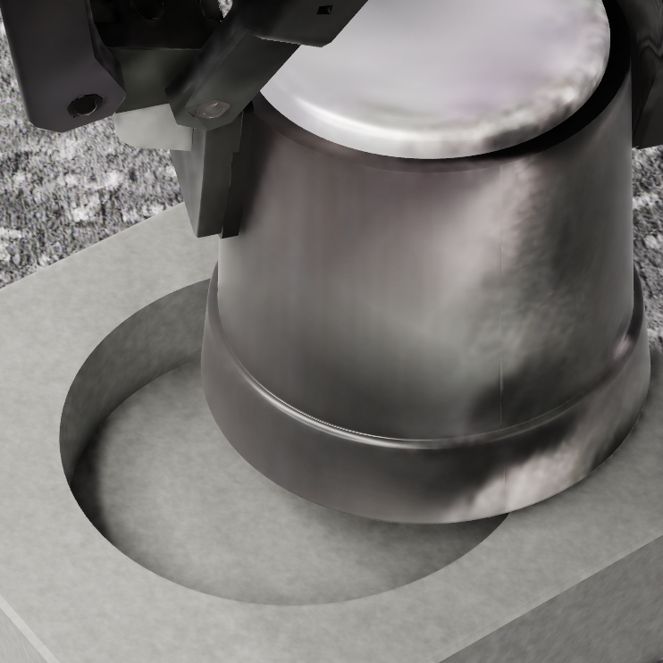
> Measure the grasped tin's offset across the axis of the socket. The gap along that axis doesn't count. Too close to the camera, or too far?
Too far.
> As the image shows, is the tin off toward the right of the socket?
Yes
